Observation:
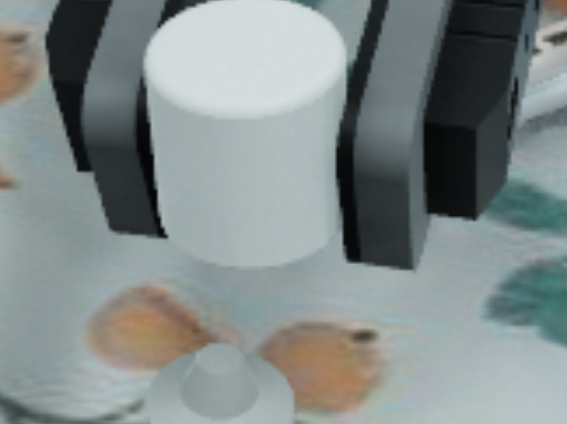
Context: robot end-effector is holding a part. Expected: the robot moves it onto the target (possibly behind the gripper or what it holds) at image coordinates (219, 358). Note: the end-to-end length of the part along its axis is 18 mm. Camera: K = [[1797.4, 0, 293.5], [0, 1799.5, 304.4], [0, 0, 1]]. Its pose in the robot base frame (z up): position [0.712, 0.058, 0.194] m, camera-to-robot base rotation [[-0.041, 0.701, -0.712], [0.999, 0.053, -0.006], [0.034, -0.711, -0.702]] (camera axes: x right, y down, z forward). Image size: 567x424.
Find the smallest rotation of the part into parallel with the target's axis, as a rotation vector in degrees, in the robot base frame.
[-4, 2, 0]
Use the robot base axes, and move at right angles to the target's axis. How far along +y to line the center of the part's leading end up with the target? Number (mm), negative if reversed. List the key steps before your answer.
Move right ≈ -3.1 mm, along [-0.05, 1.00, 0.00]
Move farther from the camera ≈ -4.3 mm, along [-1.00, -0.05, 0.00]
y: -3.1 × 1.0 + -4.3 × -0.05 = -2.9 mm
So: -2.9
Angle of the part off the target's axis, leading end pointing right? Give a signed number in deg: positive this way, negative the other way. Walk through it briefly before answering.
Leading end at (254, 209)
10 mm back along its center line: (249, 123)
If it were straight, that would be at (256, 126)
The difference has a component of 7.0 px left
At about 11.03 px/mm, that's 7.0 / 11.03 = 0.6 mm
Its top leans asin(0.6 / 10) = 3° that way, so its leading end points right
So: 3
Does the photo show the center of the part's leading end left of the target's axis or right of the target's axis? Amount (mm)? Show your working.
Leading end at (254, 209), target at (219, 358)
Gap along the axis ≈ 16.0 mm
Pushed straight on, it lands at (251, 328)
Its miss has a component of 31.0 px right
Scale that way ≈ 10.02 px/mm
Offset = 31.0 / 10.02 = 3.1 mm
So: right, 3.1 mm
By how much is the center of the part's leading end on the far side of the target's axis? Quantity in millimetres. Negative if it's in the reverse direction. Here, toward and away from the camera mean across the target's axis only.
4.3
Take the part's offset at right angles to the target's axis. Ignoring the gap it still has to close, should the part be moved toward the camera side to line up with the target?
Yes
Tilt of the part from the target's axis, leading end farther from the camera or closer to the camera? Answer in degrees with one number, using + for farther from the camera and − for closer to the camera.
-2
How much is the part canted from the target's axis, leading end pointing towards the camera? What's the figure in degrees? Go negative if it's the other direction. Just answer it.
2
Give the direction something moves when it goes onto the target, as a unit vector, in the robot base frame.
[0.00, 0.00, -1.00]
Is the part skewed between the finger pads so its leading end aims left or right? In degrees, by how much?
0°
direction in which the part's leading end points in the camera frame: [0.03, 0.74, 0.67]
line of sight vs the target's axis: 44°
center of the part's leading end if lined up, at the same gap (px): (220, 239)
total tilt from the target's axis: 4°
